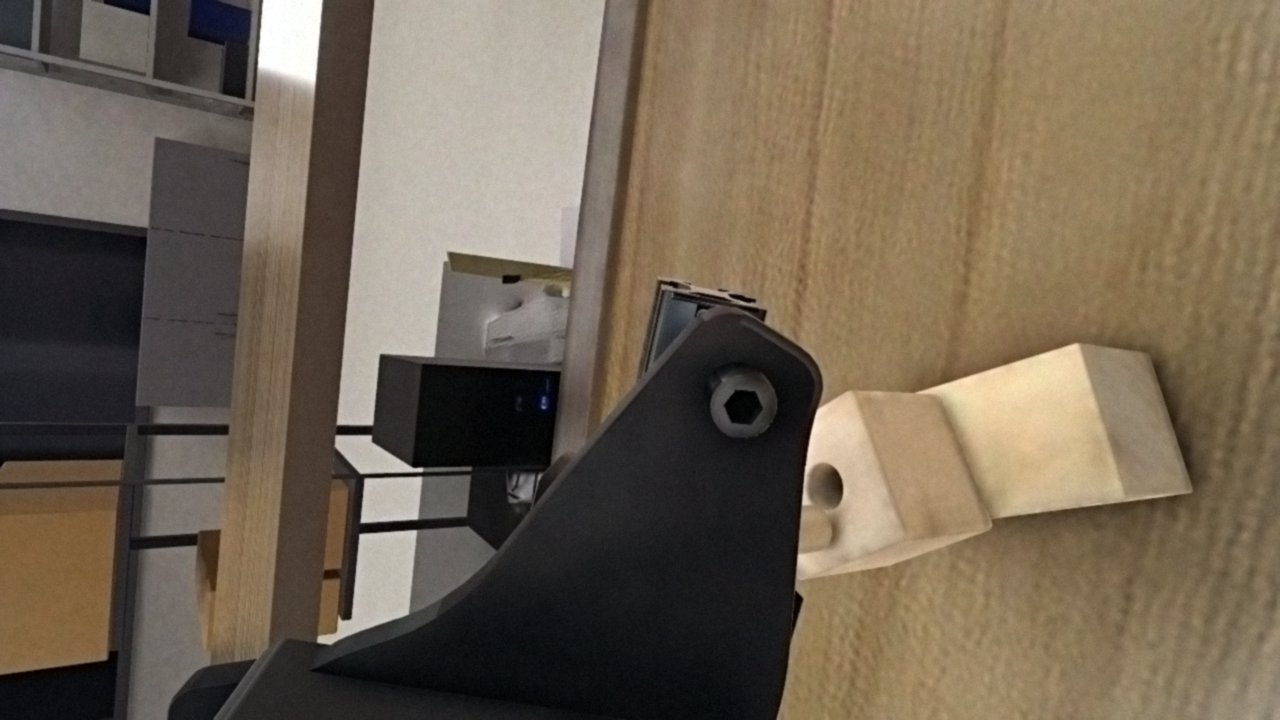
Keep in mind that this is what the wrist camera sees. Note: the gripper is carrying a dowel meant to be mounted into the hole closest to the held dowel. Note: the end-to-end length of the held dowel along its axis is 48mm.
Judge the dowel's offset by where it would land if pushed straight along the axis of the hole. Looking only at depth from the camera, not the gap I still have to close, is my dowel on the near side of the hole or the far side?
It's on the far side.
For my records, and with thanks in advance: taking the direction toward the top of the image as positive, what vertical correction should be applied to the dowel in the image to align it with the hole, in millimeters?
+8 mm
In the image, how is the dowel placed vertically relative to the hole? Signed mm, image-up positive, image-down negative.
-8 mm
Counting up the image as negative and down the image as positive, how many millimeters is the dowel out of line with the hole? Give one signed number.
+8 mm
